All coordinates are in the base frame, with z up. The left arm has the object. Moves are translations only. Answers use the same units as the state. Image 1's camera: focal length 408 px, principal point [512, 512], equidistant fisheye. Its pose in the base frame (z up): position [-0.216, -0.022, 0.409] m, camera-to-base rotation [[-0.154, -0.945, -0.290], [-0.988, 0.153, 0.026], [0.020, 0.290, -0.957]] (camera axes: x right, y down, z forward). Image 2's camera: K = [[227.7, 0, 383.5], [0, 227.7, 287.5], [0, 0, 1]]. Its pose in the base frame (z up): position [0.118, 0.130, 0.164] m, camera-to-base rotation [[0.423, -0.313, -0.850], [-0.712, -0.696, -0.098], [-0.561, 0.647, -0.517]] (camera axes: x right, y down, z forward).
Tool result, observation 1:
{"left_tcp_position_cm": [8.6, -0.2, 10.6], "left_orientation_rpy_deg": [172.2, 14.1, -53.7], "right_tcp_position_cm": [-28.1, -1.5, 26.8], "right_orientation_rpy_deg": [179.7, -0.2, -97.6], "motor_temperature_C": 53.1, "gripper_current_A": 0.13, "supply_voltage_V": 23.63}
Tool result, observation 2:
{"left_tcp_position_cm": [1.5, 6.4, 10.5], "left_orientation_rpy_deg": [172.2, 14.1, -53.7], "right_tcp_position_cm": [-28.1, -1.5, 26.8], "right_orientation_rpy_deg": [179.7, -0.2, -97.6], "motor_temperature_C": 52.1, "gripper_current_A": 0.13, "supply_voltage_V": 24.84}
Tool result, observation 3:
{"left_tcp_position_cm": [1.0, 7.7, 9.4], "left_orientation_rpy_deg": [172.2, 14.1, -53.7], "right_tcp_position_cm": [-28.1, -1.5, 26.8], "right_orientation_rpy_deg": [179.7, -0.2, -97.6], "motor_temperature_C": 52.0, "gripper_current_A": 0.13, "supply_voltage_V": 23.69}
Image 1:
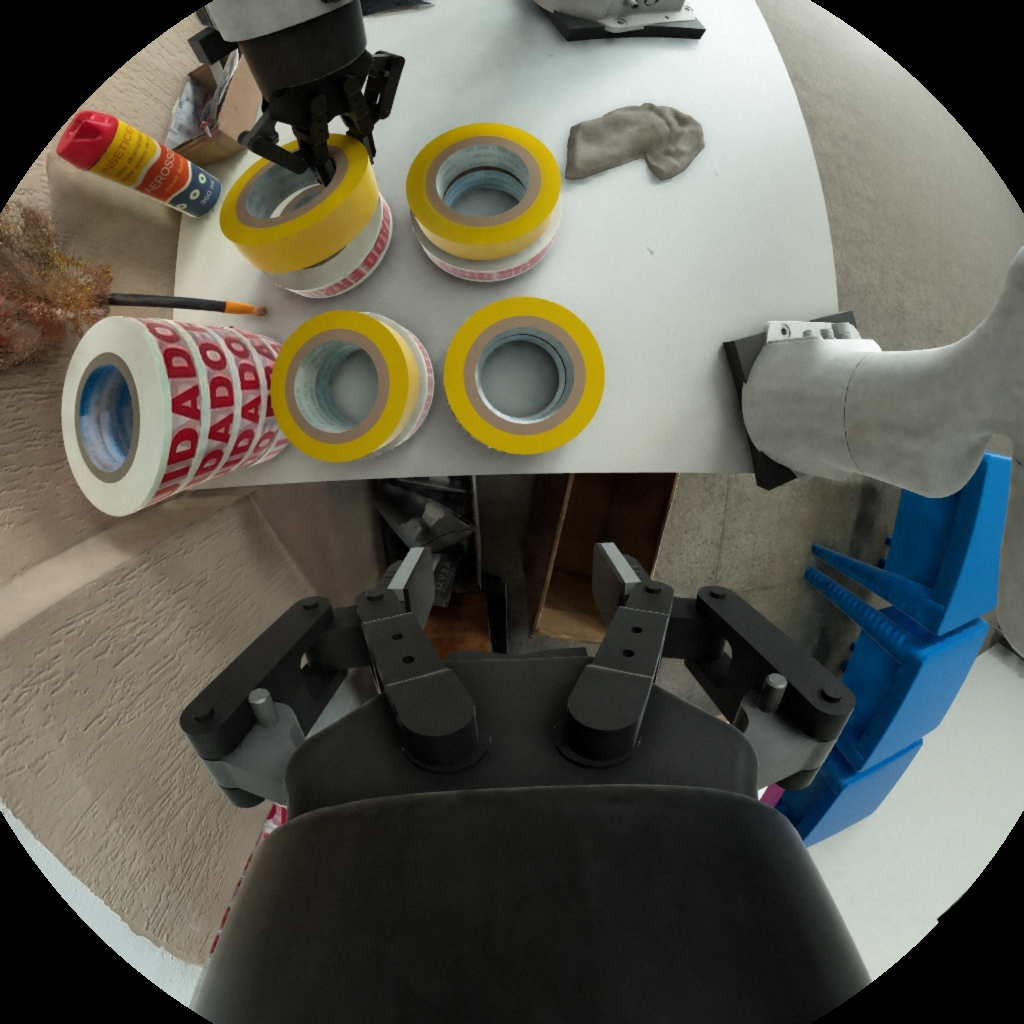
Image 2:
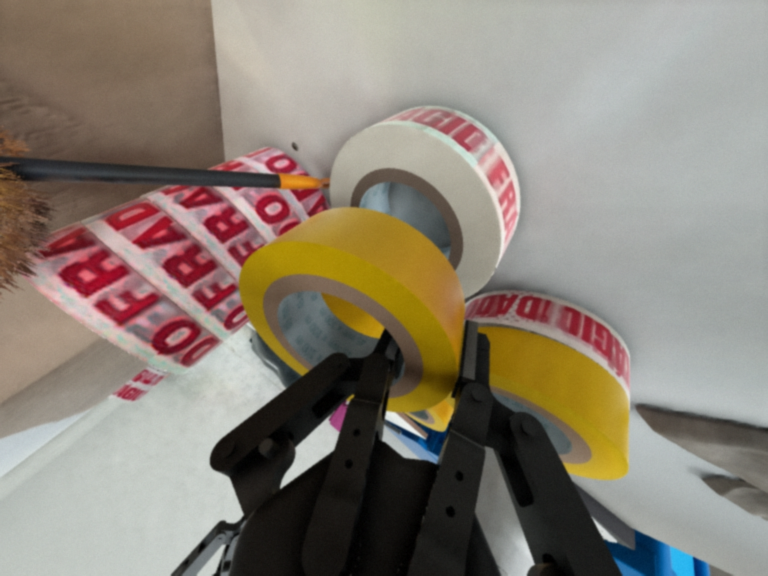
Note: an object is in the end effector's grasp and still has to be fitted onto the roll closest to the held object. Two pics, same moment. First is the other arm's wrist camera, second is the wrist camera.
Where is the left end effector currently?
[1.0, 7.7, 9.4]
